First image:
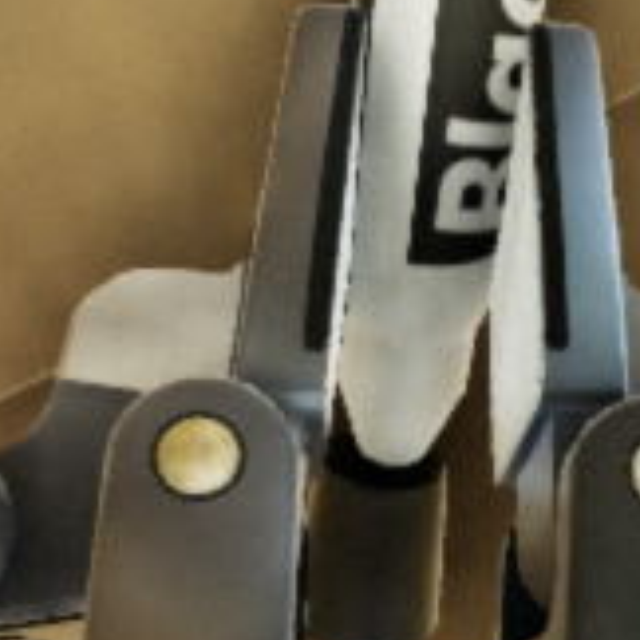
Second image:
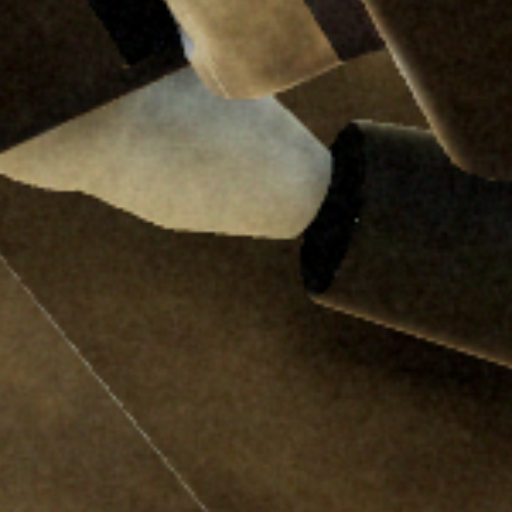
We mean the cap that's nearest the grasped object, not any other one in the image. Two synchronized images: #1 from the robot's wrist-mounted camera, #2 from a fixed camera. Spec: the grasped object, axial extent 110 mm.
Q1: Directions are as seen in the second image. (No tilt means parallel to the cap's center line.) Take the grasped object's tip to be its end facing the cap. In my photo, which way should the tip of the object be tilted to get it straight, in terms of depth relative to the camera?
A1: Toward the camera
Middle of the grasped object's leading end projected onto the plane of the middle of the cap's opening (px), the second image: [336, 201]
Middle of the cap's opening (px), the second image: [335, 210]
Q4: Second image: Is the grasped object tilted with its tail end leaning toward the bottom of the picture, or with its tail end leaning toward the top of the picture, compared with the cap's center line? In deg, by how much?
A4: 10 degrees up
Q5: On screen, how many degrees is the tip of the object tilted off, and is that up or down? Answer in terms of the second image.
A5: 10°, down
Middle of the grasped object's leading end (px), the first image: [392, 442]
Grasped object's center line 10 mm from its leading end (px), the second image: [200, 145]
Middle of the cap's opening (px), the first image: [382, 461]
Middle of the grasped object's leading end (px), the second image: [304, 193]
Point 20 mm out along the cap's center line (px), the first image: [403, 301]
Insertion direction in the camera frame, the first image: [-0.12, 0.98, 0.15]
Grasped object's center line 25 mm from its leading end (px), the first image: [416, 255]
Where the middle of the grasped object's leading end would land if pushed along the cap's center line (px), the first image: [389, 463]
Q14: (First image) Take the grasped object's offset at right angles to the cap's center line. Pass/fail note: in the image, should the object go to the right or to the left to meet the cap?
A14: To the left
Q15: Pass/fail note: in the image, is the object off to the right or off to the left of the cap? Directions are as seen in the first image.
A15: Off to the right
